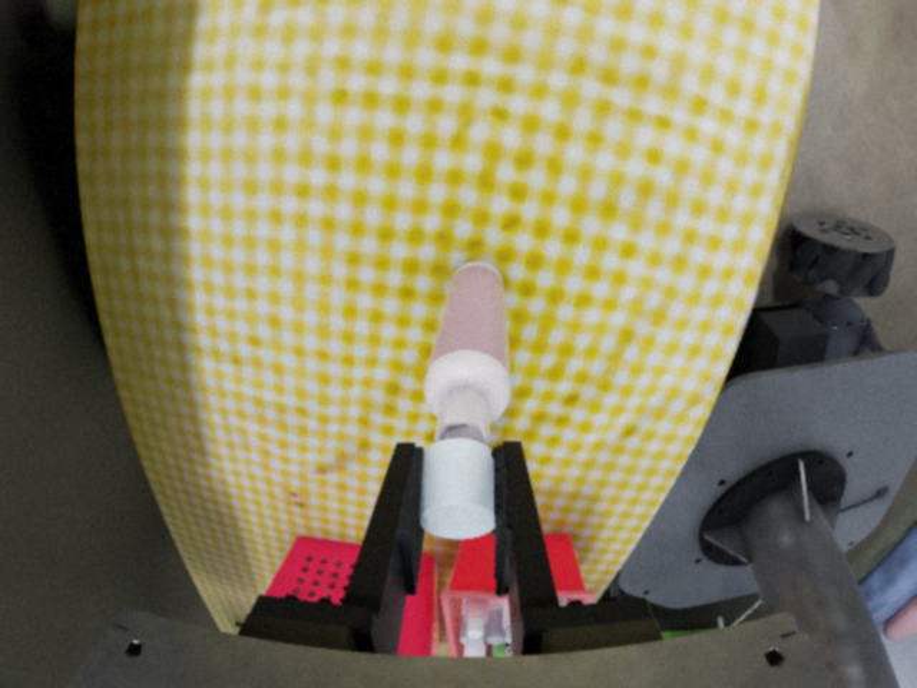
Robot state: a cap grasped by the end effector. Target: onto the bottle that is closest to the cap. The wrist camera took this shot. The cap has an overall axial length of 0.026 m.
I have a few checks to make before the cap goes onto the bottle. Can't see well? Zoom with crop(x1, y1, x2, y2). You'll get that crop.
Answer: crop(380, 400, 530, 550)
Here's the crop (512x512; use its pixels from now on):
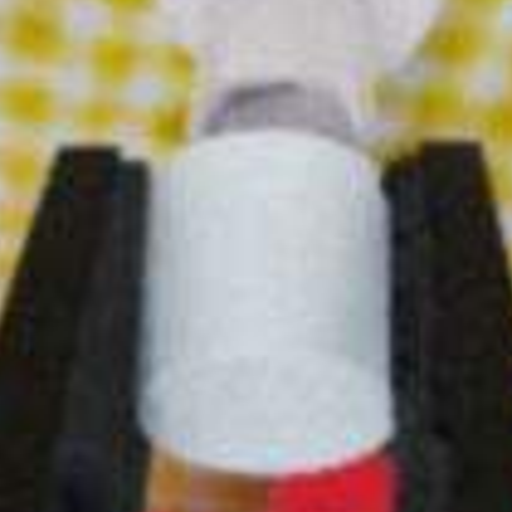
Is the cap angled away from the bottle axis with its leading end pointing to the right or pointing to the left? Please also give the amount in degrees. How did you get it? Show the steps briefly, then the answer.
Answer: Leading end at [270, 202]
20 mm back along its center line: [267, 367]
If it were straight, that would be at [253, 346]
The difference has a component of 16.9 px to the right
At about 10.41 px/mm, that's 16.9 / 10.41 = 1.6 mm
Its back end leans asin(1.6 / 20) = 5° that way, so its leading end points to the left
=> 5° left
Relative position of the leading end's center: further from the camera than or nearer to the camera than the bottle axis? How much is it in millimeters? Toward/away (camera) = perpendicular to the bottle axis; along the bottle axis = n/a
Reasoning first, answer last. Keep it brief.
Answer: Leading end at [270, 202], bottle at [280, 138]
Gap along the axis ≈ 10.2 mm
Pushed straight on, it lands at [277, 137]
Its miss has a component of 0.8 px nearer to the camera
Scale that way ≈ 6.73 px/mm
Offset = 0.8 / 6.73 = 0.1 mm
=> 0.1 mm nearer
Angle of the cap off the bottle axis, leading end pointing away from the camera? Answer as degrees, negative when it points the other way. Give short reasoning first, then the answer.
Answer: If it were straight, the cap would be seen about 45° from end-on
It's seen about 55° from end-on
Its back end leans 55 - 45 = 10° further from the camera, so its leading end points nearer to the camera
=> -10
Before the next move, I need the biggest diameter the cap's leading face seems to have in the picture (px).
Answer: 246
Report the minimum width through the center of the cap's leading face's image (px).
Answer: 141
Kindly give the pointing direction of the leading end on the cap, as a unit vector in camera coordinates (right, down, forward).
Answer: [0.01, -0.65, 0.76]
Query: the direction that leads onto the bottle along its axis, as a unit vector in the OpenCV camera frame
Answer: [0.08, -0.50, 0.86]
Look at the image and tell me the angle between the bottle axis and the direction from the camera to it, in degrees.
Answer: 42
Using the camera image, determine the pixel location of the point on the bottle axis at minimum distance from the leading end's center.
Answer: [273, 203]
